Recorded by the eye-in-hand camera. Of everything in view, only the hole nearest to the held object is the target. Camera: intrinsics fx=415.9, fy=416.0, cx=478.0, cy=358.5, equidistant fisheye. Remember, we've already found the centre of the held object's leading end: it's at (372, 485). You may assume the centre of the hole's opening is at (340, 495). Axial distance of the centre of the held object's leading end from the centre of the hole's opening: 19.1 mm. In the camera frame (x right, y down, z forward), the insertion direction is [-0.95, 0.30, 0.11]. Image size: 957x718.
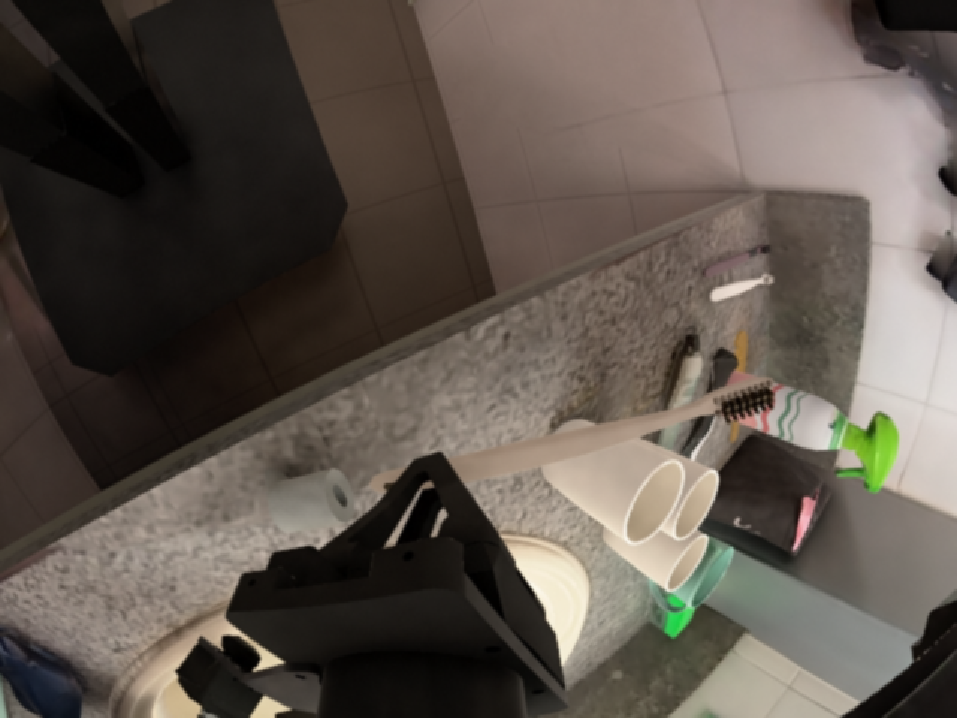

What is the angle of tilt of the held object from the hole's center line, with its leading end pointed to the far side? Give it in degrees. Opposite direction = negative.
10
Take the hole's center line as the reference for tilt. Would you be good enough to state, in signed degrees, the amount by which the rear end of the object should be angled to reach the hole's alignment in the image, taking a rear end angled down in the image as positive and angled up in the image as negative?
-3°
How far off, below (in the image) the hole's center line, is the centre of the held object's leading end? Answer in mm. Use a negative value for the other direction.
-2
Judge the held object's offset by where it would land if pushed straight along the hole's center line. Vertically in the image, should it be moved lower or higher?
Lower
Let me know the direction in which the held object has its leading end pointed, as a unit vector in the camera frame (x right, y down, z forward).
[-0.92, 0.28, 0.28]
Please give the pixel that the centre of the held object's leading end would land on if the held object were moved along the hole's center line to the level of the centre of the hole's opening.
(339, 492)
